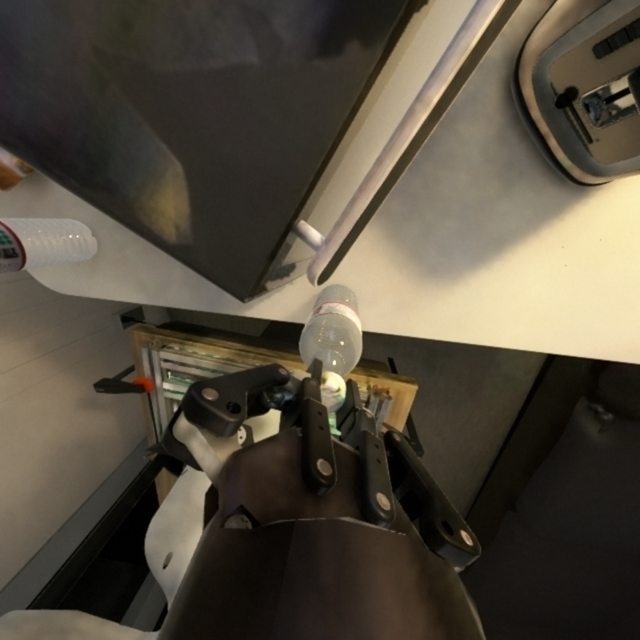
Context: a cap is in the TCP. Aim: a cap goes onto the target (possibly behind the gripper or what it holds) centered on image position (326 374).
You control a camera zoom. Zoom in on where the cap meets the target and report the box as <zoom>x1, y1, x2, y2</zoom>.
<zoom>300, 330, 400, 430</zoom>
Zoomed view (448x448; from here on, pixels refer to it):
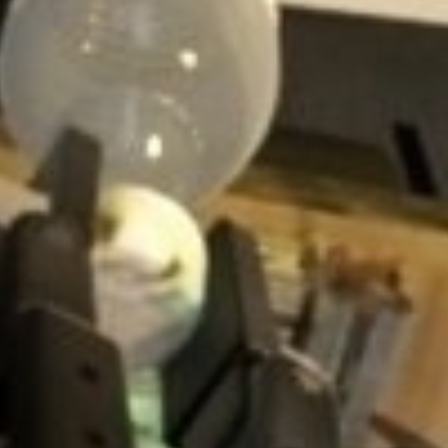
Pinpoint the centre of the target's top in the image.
(117, 197)
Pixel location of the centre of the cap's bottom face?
(122, 254)
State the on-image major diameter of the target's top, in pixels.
132 px
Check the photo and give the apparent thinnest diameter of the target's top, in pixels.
109 px
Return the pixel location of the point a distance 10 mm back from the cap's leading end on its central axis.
(116, 293)
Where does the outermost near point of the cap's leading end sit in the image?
(133, 186)
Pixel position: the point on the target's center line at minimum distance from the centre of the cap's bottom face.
(107, 263)
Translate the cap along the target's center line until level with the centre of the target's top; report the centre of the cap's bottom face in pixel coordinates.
(132, 189)
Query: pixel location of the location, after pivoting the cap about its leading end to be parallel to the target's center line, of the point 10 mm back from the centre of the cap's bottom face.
(117, 294)
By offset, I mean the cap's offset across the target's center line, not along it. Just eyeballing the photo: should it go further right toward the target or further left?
It should go further left.
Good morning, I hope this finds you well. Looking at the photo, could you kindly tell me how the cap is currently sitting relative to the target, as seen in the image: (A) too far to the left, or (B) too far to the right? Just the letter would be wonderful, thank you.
B
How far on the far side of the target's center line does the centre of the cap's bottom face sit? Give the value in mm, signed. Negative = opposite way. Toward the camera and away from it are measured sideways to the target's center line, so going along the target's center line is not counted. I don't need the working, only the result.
-2.3
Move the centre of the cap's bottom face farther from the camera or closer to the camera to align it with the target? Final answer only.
Farther
